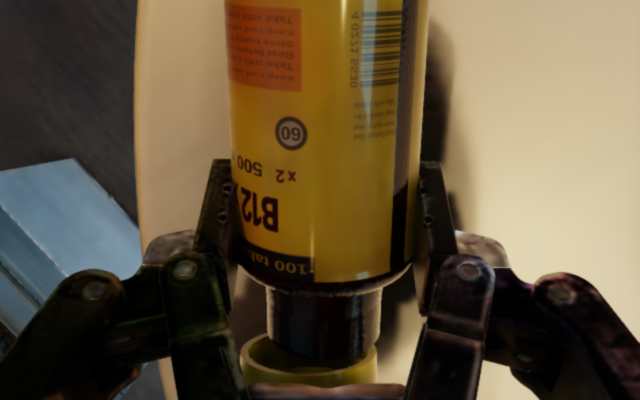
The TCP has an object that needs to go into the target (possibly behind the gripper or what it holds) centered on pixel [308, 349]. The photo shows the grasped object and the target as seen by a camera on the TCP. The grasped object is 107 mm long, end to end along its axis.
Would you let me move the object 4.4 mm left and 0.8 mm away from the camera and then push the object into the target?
Not yet. Tilt the object's back end 13.5° away from the camera, pivoting on its leading end. Then make that move, and guide it straight in.
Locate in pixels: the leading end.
(323, 327)
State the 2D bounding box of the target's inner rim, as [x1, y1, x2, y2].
[247, 329, 368, 372]
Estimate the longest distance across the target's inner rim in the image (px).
121
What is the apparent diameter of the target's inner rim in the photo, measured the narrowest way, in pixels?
43
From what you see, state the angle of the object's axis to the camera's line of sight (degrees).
58.0
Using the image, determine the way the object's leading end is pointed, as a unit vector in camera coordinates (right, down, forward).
[-0.01, 0.93, 0.36]
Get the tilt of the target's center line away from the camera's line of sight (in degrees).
69.6
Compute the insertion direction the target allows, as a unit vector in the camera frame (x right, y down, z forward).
[0.01, 0.99, 0.13]
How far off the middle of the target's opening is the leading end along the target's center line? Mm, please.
6.8 mm
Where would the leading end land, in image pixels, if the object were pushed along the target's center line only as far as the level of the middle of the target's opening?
(323, 350)
